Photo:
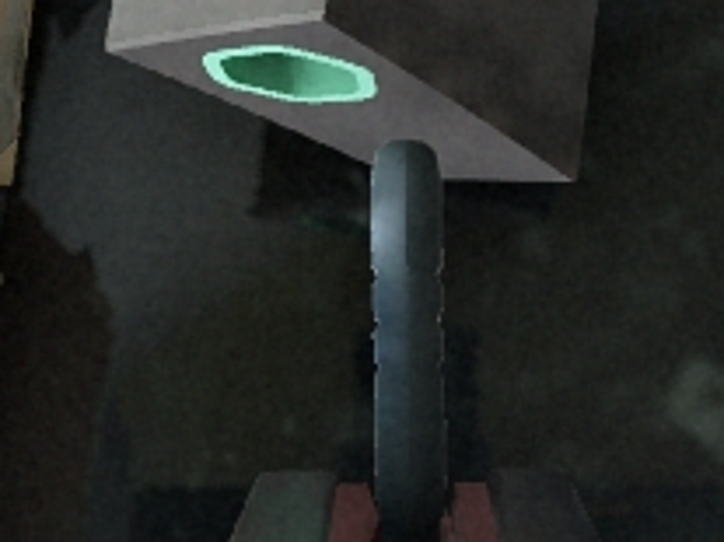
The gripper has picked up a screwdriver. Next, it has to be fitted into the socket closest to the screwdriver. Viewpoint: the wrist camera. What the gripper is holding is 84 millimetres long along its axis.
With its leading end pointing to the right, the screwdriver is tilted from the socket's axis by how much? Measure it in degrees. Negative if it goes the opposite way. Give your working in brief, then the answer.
Leading end at (405, 144)
20 mm back along its center line: (409, 433)
If it were straight, that would be at (368, 431)
The difference has a component of 40.0 px to the right
At about 14.75 px/mm, that's 40.0 / 14.75 = 2.7 mm
Its back end leans asin(2.7 / 20) = 8° that way, so its leading end points to the left
Final answer: -8

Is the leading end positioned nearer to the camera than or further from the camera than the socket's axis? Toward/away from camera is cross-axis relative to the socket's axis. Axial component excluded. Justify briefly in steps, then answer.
Leading end at (405, 144), socket at (290, 76)
Gap along the axis ≈ 5.2 mm
Pushed straight in, it lands at (415, 74)
Its miss has a component of 17.5 px nearer to the camera
Scale that way ≈ 4.05 px/mm
Offset = 17.5 / 4.05 = 4.3 mm
Final answer: Nearer

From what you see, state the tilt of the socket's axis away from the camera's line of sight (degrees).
73°

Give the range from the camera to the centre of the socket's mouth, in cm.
8.2 cm

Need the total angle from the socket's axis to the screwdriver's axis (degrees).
8°
